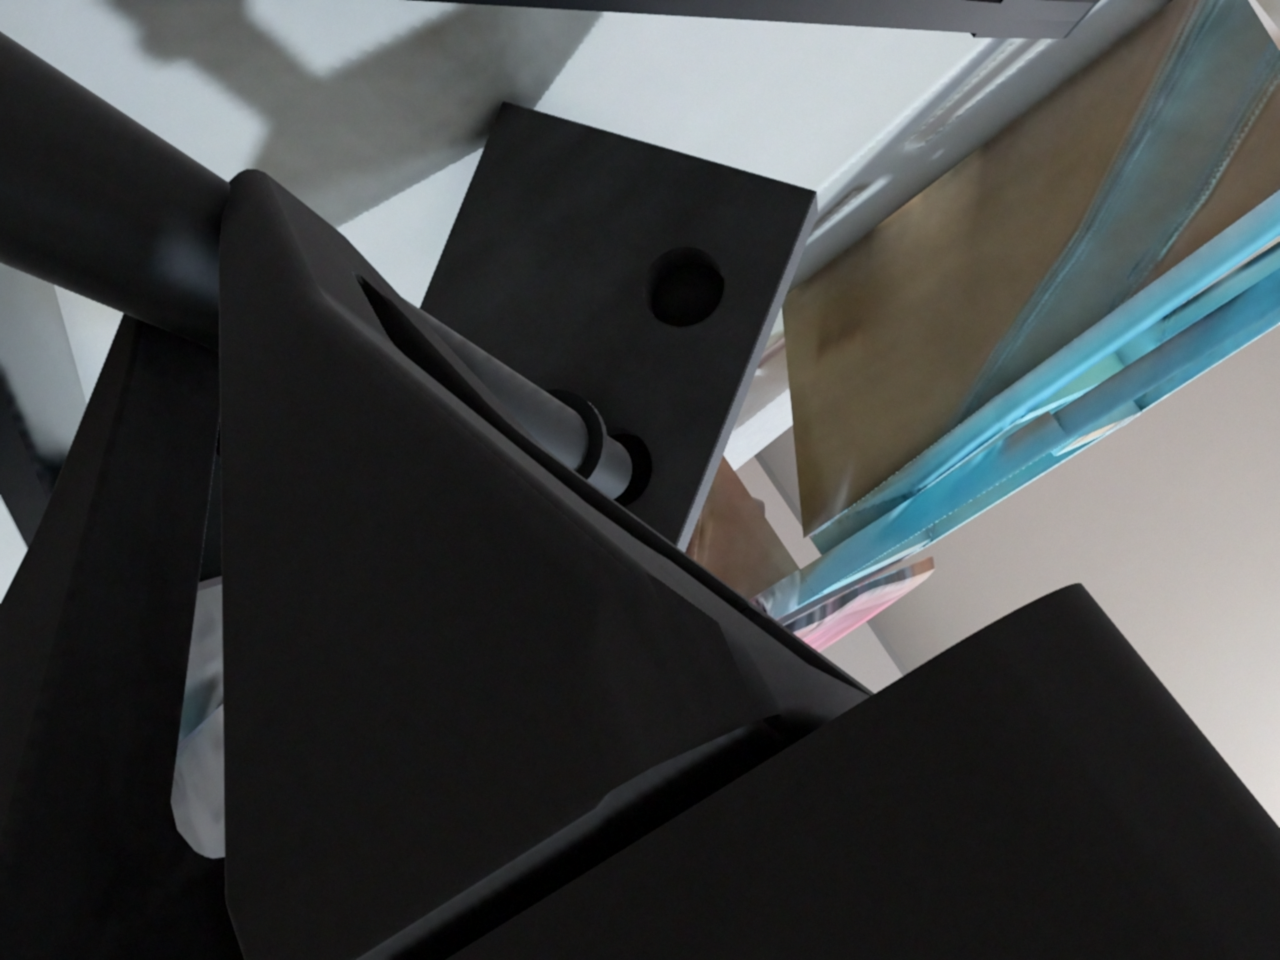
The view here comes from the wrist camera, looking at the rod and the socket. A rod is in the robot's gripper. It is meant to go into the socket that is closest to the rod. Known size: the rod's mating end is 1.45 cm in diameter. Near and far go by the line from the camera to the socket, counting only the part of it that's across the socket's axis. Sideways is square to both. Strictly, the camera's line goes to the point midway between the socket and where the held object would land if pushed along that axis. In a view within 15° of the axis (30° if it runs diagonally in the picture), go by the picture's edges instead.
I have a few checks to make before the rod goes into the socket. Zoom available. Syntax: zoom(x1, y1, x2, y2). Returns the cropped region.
zoom(490, 400, 670, 580)
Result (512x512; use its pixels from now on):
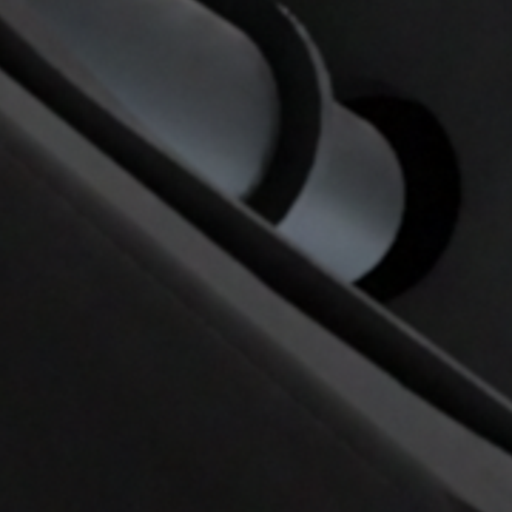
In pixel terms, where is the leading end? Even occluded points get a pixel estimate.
[315, 199]
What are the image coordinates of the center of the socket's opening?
[344, 192]
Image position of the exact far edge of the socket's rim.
[243, 142]
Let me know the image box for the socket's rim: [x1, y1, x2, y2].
[231, 76, 460, 310]
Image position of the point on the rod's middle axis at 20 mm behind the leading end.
[222, 151]
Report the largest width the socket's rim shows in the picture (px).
237
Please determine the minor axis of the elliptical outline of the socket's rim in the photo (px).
226
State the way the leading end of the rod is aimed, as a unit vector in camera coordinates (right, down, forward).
[0.29, 0.16, 0.94]
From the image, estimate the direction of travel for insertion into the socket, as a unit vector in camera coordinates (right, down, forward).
[0.21, 0.11, 0.97]
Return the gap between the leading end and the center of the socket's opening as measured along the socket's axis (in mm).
5.8
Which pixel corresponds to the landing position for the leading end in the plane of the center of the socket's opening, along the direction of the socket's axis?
[333, 208]
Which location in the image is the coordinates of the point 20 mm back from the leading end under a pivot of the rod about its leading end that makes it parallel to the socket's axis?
[243, 165]
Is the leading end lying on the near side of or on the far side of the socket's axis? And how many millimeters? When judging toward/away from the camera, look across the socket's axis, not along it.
0.2 mm to the far side
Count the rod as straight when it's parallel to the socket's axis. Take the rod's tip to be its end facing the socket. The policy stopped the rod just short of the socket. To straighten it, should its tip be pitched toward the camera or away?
Its tip should be pitched away from the camera.
